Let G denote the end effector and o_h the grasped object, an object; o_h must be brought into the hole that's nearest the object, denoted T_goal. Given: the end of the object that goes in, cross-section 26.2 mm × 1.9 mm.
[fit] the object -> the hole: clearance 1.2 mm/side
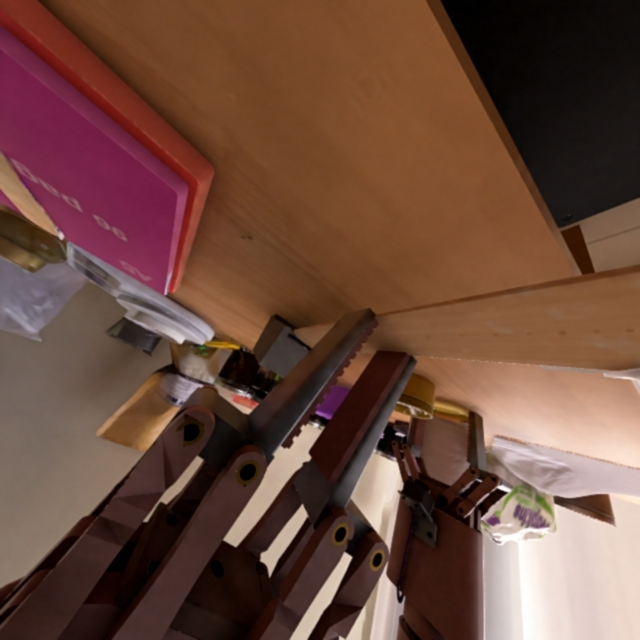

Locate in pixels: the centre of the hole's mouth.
[299, 342]
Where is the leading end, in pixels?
[301, 339]
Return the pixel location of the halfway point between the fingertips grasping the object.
[376, 340]
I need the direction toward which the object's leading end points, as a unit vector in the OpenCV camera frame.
[-0.42, 0.09, 0.90]
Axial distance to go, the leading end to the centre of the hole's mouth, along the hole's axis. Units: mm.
3 mm
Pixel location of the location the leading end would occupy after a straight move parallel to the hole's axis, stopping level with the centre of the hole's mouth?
[300, 338]
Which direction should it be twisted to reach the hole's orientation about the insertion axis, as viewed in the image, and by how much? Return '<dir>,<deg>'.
counterclockwise,9
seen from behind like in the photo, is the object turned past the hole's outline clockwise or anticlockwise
clockwise
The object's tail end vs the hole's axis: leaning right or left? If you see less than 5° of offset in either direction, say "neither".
neither
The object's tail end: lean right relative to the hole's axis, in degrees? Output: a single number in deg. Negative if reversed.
1
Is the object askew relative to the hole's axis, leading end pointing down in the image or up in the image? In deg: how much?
15° down
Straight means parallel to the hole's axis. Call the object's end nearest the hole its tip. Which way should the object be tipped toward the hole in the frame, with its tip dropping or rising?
rising
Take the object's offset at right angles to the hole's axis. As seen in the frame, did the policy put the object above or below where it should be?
Above
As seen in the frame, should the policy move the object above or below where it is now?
Below
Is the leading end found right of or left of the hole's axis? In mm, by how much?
0 mm
